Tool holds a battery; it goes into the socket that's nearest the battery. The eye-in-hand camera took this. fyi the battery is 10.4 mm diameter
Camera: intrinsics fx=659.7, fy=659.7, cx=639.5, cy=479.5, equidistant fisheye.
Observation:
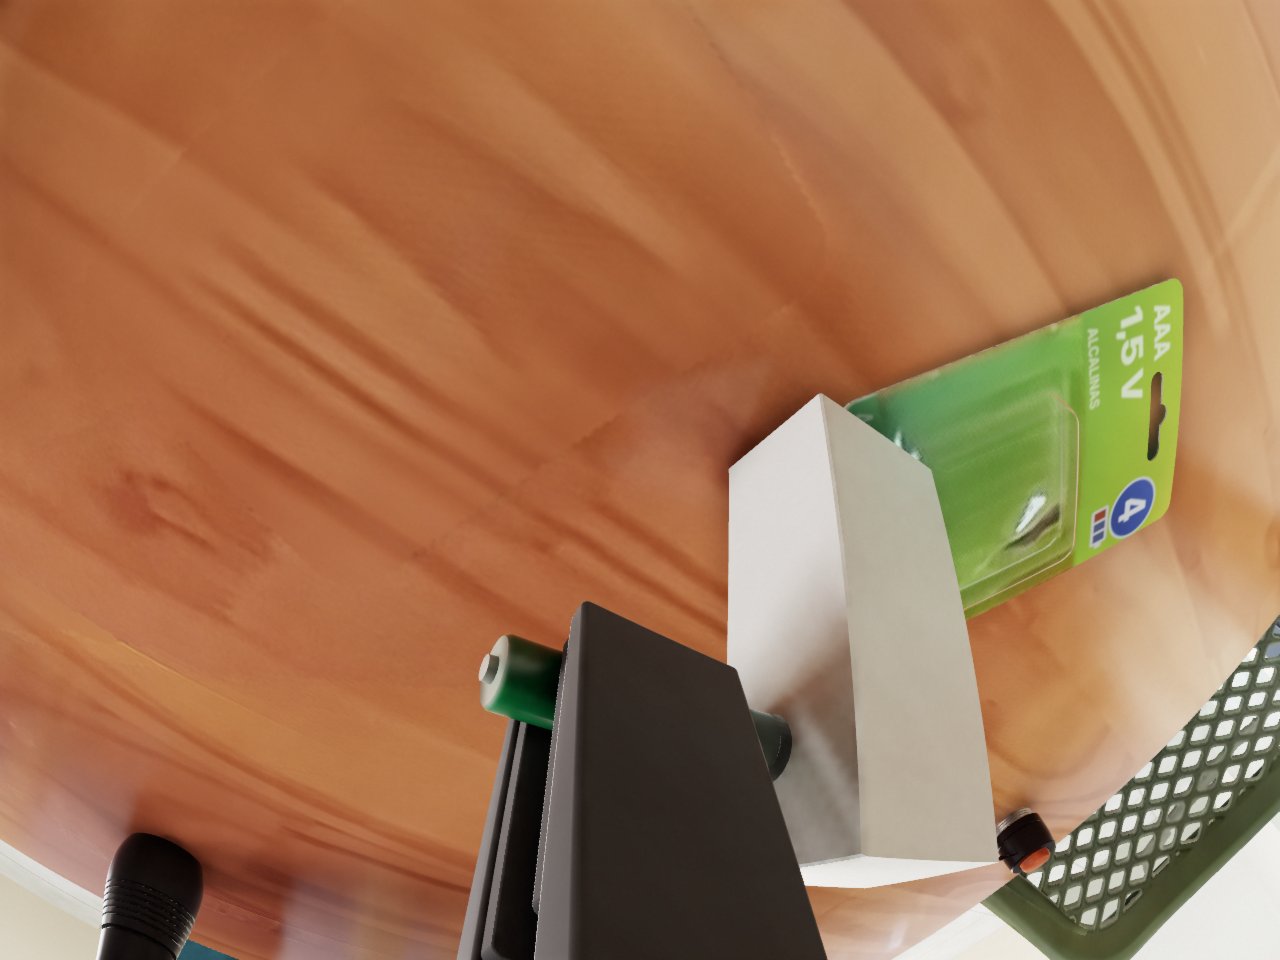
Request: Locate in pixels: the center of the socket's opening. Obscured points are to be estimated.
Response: (765, 750)
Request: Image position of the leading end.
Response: (760, 746)
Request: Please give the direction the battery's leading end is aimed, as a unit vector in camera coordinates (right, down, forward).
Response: [0.85, 0.39, 0.35]
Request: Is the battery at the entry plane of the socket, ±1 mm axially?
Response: yes
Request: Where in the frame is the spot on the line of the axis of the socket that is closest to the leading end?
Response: (762, 749)
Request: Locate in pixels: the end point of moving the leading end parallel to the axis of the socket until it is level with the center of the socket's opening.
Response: (762, 746)
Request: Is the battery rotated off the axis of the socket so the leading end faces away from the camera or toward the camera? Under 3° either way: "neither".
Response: neither
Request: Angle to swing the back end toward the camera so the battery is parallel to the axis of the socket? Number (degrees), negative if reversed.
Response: +1
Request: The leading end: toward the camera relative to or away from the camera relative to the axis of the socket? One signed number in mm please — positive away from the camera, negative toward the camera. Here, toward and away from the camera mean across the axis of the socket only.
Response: +0.8
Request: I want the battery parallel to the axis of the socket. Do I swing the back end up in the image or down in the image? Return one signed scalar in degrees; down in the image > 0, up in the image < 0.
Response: -1
